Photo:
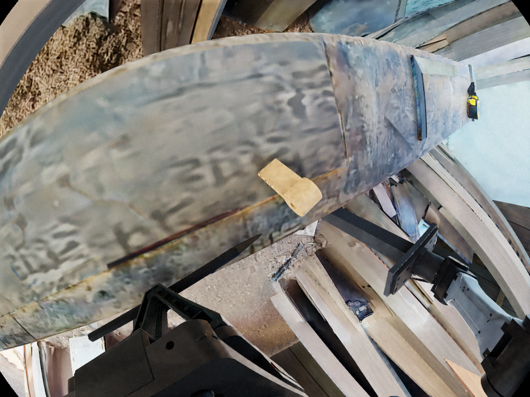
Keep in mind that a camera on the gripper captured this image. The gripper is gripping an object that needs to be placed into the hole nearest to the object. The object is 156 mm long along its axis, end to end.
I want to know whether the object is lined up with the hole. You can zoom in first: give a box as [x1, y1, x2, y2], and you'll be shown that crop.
[220, 180, 320, 280]
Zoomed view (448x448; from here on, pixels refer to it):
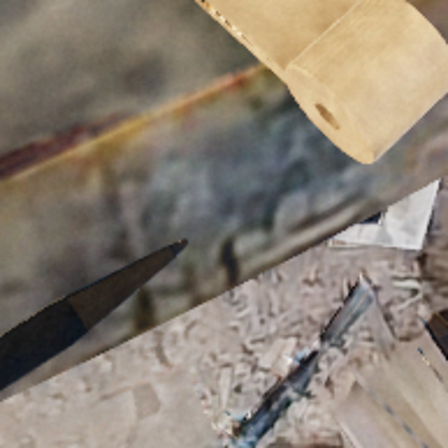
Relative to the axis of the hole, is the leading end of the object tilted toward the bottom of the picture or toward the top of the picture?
down
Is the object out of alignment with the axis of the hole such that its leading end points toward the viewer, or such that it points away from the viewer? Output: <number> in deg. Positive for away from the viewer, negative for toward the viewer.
8
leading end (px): (187, 240)
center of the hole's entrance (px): (327, 116)
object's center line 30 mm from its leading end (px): (19, 350)
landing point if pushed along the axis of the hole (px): (326, 114)
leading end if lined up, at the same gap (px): (188, 242)
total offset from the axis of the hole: 0.5 mm
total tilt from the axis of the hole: 11 degrees
